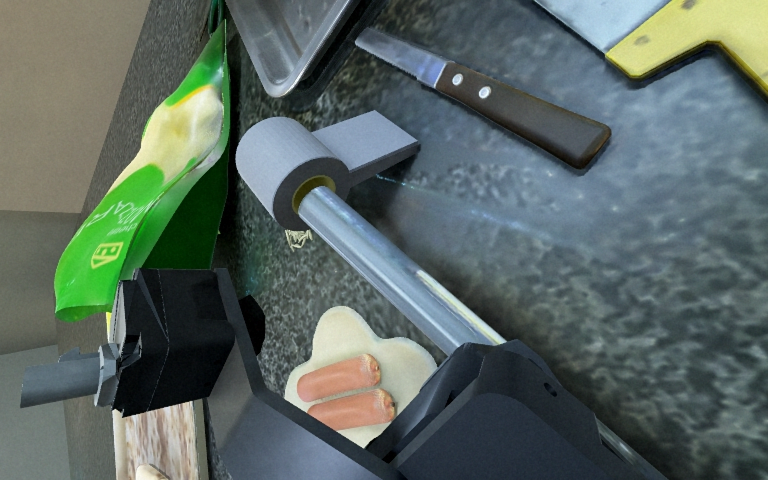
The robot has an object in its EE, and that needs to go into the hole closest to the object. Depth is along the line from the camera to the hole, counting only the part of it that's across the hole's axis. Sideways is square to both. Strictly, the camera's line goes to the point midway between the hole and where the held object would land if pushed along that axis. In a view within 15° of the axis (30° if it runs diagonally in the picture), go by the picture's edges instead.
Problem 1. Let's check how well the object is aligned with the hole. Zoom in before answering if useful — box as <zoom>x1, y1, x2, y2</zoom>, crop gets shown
<zoom>190, 110, 420, 340</zoom>
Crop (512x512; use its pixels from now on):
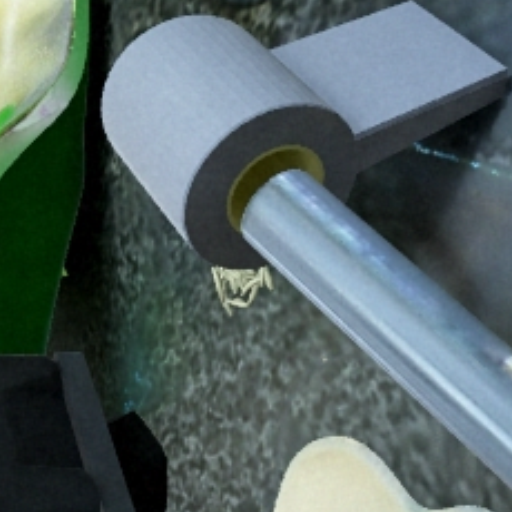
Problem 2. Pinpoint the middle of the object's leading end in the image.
(276, 206)
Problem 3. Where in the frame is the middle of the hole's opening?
(277, 193)
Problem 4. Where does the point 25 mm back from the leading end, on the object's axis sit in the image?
(343, 265)
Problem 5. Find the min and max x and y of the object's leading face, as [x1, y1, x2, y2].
[239, 168, 311, 242]
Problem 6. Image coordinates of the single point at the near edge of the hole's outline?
(252, 165)
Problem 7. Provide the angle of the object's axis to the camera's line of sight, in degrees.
59
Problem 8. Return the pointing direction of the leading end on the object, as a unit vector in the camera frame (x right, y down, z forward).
[-0.72, -0.62, 0.30]
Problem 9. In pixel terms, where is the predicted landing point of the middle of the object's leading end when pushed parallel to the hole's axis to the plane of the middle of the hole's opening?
(249, 176)
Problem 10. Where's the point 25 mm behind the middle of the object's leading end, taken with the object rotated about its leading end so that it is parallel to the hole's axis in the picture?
(330, 265)
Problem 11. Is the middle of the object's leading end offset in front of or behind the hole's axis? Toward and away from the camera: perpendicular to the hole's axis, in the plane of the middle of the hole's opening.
in front
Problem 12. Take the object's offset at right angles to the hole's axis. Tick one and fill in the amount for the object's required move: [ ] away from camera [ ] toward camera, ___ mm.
Away from camera, 12 mm
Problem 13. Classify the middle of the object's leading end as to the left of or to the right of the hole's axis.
left
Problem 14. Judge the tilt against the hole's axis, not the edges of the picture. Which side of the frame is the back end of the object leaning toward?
Right
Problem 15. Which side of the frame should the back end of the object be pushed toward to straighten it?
Left
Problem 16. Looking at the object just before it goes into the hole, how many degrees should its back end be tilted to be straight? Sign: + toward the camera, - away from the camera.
+10°
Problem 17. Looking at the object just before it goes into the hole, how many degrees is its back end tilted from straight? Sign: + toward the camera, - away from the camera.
-10°
